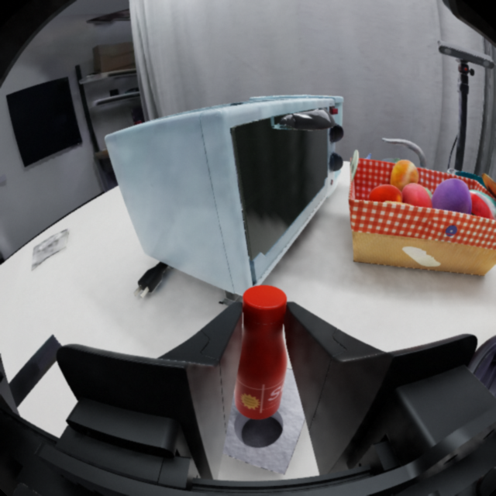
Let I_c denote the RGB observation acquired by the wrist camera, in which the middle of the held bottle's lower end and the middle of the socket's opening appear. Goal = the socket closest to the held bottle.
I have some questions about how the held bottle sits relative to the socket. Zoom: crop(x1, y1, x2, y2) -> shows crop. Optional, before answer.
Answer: crop(130, 230, 370, 470)
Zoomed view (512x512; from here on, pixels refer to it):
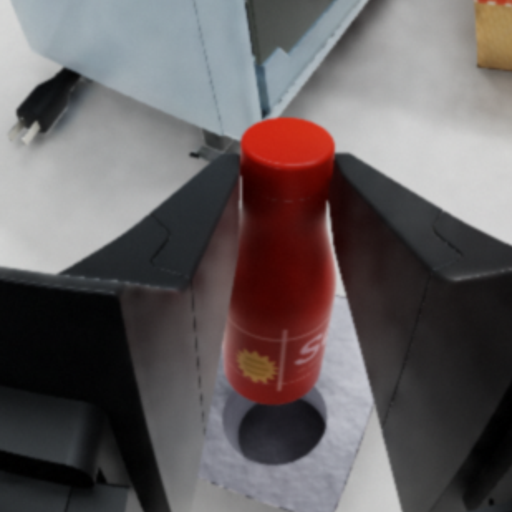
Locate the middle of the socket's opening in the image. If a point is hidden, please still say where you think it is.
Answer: (274, 417)
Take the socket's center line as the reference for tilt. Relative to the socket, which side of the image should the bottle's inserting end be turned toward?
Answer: Right
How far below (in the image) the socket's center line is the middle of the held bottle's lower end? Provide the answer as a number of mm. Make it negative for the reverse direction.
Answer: -14.6
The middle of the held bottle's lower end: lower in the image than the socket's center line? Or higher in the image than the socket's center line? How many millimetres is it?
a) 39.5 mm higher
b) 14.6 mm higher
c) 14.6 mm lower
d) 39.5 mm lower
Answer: b
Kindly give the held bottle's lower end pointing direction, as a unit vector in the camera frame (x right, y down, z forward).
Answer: [-0.02, 0.94, 0.34]
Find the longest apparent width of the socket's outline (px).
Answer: 105 px
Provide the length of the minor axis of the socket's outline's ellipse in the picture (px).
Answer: 93 px
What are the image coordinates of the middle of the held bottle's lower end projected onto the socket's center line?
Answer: (273, 414)
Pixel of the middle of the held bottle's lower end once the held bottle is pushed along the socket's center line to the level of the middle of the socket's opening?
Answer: (273, 372)
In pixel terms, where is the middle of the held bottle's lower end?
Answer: (272, 368)
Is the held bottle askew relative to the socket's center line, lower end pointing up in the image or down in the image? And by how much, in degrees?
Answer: Down, 16 degrees
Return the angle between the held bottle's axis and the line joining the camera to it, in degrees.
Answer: 33 degrees
